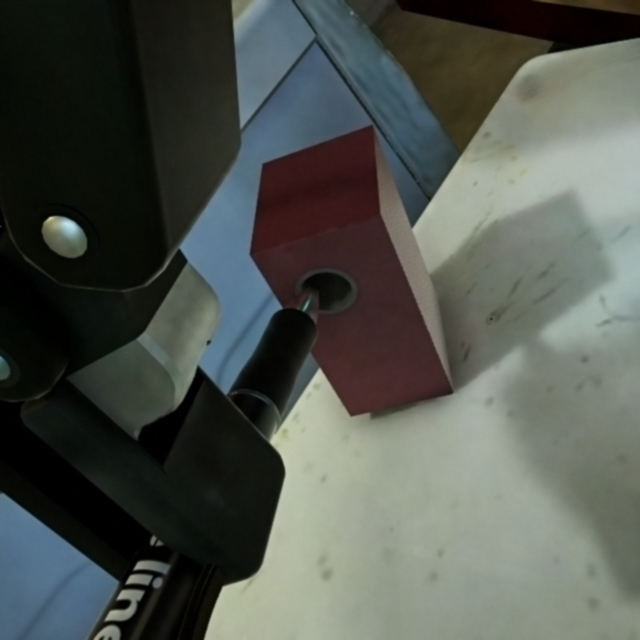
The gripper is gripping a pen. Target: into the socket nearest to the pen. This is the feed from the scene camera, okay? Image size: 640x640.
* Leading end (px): (312, 292)
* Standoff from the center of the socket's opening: 5.4 mm
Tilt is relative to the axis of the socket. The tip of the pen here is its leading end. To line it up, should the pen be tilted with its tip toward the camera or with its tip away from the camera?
Tilt it 16.8° with its tip toward the camera.
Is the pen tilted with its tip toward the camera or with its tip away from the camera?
It's tilted 16.8° with its tip away from the camera.
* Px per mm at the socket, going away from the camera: 2.8
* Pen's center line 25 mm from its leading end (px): (287, 342)
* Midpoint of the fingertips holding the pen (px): (224, 531)
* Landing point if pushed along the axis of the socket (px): (312, 277)
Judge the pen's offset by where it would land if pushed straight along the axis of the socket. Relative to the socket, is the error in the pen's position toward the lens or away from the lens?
Toward the lens
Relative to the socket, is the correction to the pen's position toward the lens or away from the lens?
Away from the lens
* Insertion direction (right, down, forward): [0.02, -0.72, 0.70]
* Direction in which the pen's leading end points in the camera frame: [0.21, -0.47, 0.86]
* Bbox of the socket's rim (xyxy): [300, 272, 352, 310]
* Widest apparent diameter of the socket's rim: 52 px
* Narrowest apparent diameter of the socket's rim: 38 px
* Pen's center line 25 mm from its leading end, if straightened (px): (309, 369)
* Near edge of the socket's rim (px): (326, 272)
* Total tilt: 20.2°
